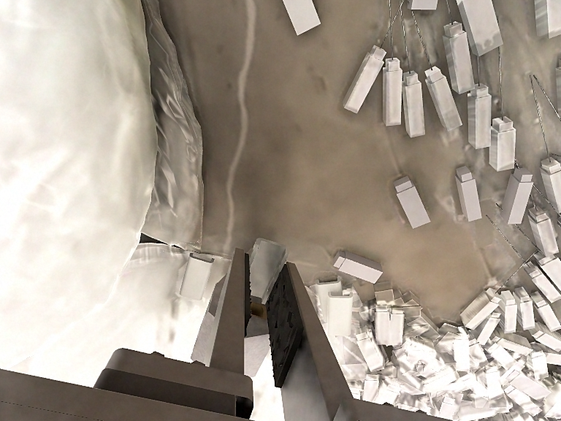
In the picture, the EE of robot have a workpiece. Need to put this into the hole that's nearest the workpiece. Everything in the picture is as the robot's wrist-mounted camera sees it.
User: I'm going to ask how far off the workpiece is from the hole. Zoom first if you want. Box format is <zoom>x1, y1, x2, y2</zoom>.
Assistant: <zoom>210, 230, 330, 350</zoom>
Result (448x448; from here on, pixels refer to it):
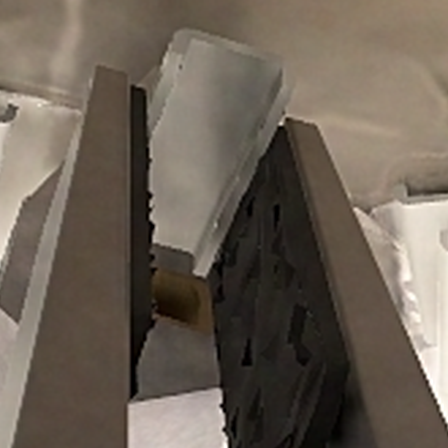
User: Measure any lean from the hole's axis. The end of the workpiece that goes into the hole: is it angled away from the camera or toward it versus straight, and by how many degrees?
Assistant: Away from the camera, 2°
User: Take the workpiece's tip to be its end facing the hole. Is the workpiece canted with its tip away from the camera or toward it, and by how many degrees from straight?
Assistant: Tip away from the camera, 2°
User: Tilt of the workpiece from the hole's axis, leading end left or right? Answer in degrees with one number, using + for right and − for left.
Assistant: 0
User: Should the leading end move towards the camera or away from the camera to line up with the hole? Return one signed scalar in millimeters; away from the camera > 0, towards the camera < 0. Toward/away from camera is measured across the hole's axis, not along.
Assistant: -4
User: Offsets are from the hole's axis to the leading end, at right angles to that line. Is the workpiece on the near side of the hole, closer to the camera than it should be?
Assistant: No
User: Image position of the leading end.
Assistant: (151, 247)
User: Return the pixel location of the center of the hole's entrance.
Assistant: (136, 285)
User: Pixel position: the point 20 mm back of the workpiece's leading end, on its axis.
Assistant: (202, 130)
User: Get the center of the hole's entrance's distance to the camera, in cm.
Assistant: 17.6 cm
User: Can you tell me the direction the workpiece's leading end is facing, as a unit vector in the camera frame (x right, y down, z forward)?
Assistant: [-0.33, 0.78, 0.53]
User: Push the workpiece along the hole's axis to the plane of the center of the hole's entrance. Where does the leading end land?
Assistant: (144, 263)
